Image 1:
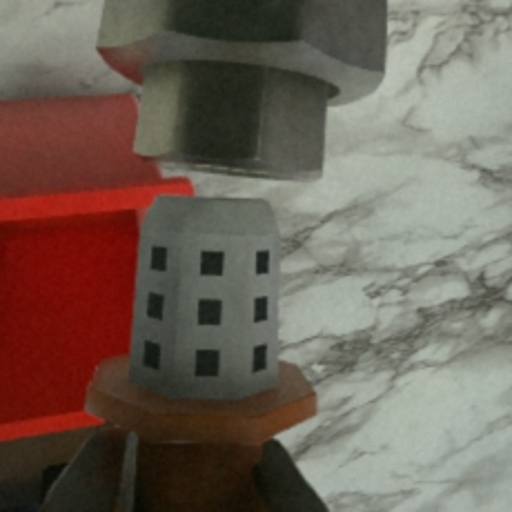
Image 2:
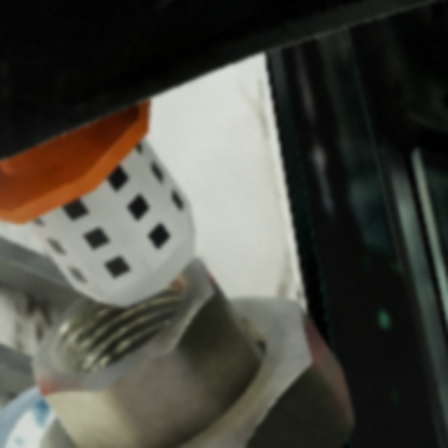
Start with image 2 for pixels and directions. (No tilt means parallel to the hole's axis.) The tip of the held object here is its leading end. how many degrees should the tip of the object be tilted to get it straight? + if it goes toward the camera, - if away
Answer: +3°
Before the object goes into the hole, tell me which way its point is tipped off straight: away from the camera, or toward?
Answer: Away
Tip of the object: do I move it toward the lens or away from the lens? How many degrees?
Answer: Toward the lens, 3°
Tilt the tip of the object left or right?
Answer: Left
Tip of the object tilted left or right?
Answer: Right
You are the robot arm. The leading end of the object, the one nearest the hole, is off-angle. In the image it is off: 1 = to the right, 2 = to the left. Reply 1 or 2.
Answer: 1
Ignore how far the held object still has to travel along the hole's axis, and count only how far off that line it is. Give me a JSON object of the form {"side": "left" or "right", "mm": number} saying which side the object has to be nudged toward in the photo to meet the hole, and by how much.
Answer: {"side": "left", "mm": 7.1}
